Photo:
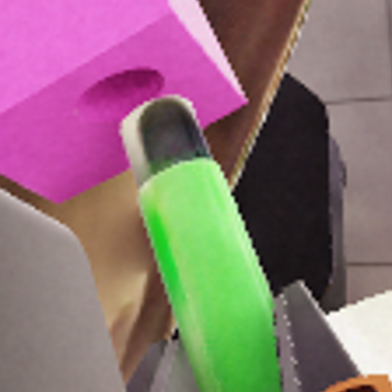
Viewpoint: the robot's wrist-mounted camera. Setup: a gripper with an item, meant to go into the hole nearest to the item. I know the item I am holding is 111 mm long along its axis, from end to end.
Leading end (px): (153,113)
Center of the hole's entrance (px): (119,96)
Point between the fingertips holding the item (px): (245,368)
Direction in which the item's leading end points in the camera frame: [-0.29, -0.75, 0.59]
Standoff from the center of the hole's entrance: 8.3 mm
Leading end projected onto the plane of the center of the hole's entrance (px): (143,87)

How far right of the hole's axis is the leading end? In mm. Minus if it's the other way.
6.6

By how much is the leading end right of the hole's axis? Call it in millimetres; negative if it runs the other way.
6.6
